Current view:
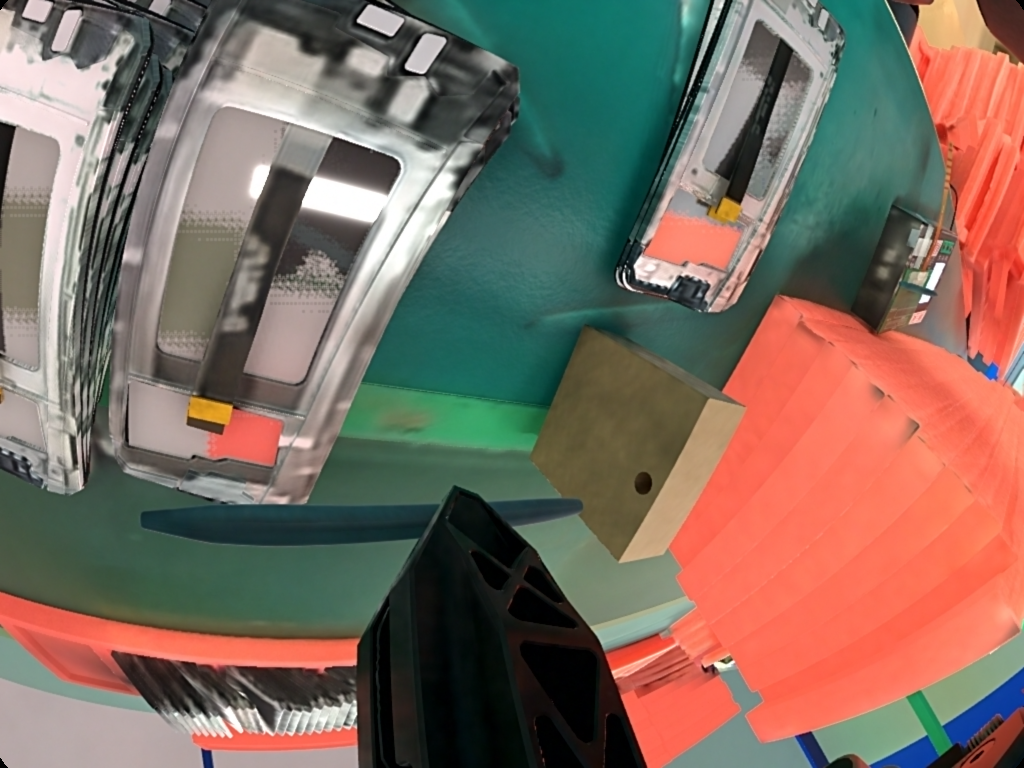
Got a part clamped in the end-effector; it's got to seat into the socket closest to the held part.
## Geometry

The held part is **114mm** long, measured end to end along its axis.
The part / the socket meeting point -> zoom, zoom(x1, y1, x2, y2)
zoom(460, 350, 700, 590)
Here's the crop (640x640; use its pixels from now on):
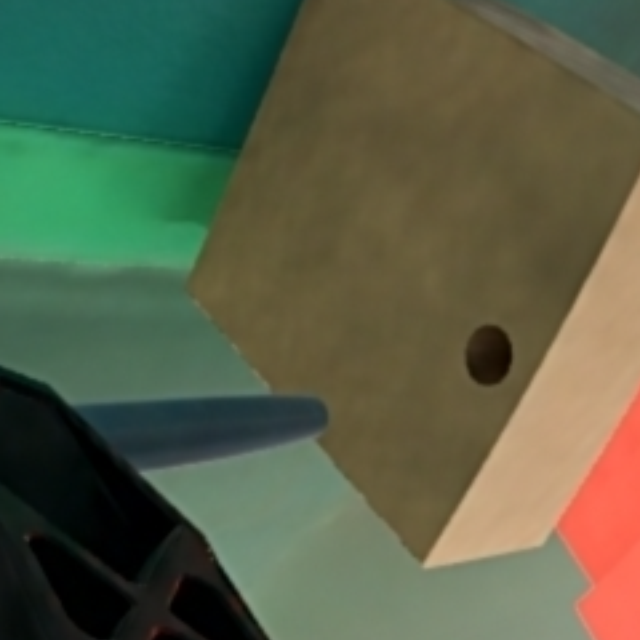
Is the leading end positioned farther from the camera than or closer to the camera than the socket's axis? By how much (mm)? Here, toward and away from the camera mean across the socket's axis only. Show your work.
Leading end at [313, 416], socket at [488, 355]
Gap along the axis ≈ 32.6 mm
Pushed straight in, it lands at [494, 407]
Its miss has a component of 5.2 px closer to the camera
Scale that way ≈ 5.69 px/mm
Offset = 5.2 / 5.69 = 0.9 mm
Final answer: 0.9 mm closer
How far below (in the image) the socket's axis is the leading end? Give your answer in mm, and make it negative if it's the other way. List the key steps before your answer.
Leading end at [313, 416], socket at [488, 355]
Gap along the axis ≈ 32.6 mm
Pushed straight in, it lands at [494, 407]
Its miss has a component of 52.3 px down in the image
Scale that way ≈ 7.41 px/mm
Offset = 52.3 / 7.41 = 7.1 mm
Final answer: 7.1
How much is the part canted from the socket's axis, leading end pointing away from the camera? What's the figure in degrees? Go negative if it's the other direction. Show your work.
If it were straight, the part would be seen about 48° from end-on
It's seen about 29° from end-on
Its rear end leans 48 - 29 = 19° closer to the camera, so its leading end points farther from the camera
Final answer: 19
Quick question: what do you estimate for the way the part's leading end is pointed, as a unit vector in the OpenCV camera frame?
[0.60, 0.17, 0.78]
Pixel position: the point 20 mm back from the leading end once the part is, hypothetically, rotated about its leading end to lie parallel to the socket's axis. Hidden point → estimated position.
[170, 419]
